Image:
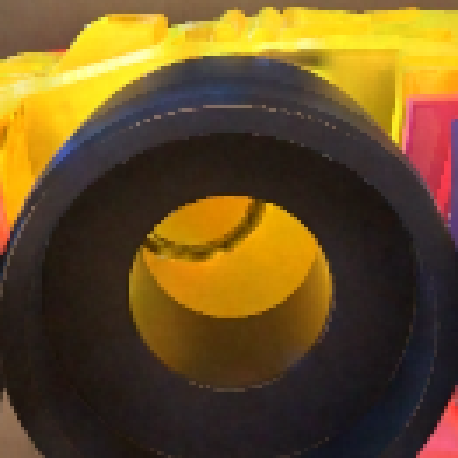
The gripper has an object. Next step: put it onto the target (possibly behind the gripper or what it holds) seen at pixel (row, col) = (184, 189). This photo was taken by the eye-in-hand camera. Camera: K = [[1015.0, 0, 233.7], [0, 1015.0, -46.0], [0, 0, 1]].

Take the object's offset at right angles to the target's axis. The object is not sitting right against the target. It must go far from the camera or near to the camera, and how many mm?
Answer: Near to the camera, by 2.9 mm.
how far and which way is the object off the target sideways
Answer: 6.5 mm right
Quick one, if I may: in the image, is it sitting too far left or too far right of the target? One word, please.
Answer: right
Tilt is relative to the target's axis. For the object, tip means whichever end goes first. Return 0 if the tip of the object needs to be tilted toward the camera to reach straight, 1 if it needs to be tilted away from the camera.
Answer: 1
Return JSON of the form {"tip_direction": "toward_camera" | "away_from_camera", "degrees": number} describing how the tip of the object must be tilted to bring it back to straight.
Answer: {"tip_direction": "away_from_camera", "degrees": 6}
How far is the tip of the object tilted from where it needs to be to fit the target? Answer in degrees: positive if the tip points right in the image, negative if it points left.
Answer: -6°
